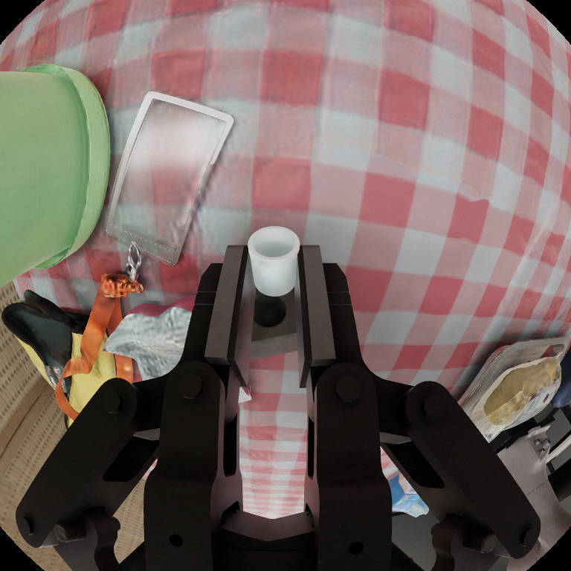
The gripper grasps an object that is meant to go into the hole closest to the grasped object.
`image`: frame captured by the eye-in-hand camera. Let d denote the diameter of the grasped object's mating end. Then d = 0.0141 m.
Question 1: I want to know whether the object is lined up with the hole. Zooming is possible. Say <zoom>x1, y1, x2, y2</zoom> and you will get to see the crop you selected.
<zoom>210, 210, 370, 370</zoom>
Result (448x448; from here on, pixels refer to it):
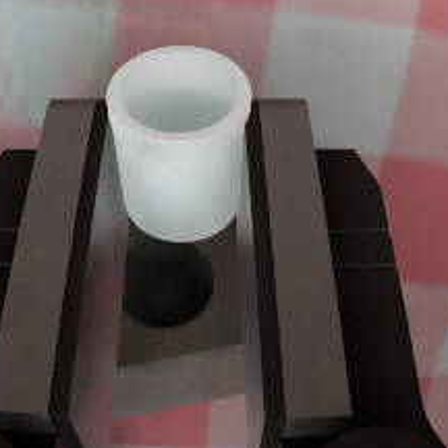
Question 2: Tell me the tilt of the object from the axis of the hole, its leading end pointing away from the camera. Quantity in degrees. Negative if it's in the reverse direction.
-7
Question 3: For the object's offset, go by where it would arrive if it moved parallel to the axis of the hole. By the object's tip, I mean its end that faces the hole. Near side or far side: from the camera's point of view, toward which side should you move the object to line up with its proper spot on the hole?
Far side
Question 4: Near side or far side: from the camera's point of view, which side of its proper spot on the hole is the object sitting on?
Near side
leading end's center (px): (182, 198)
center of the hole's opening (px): (164, 280)
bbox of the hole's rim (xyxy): [114, 236, 214, 327]
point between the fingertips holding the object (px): (179, 201)
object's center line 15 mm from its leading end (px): (179, 107)
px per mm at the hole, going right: 6.5
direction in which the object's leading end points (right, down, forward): [-0.01, 0.61, 0.79]
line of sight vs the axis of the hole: 25°
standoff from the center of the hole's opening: 27 mm
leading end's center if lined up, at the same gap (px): (150, 184)
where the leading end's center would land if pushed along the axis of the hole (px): (189, 292)
